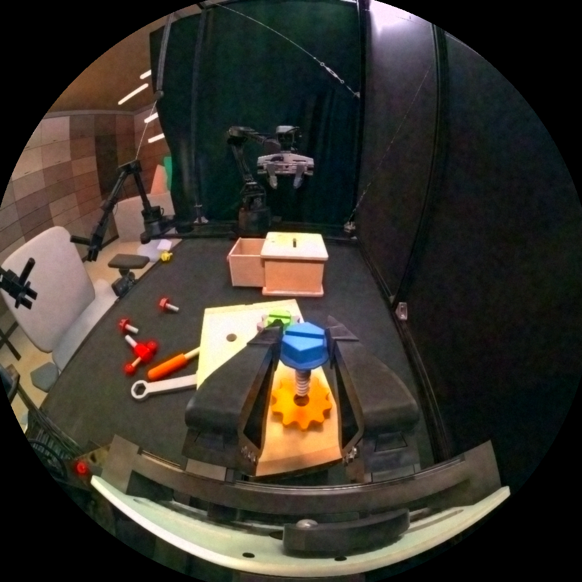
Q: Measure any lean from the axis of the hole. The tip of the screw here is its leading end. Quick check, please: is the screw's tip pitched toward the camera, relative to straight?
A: Yes
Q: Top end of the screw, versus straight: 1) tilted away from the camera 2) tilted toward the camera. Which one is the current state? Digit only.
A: 1
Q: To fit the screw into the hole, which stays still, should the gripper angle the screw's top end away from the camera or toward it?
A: Angle the top end 7 degrees toward the camera.
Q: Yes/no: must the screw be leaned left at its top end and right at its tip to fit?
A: no
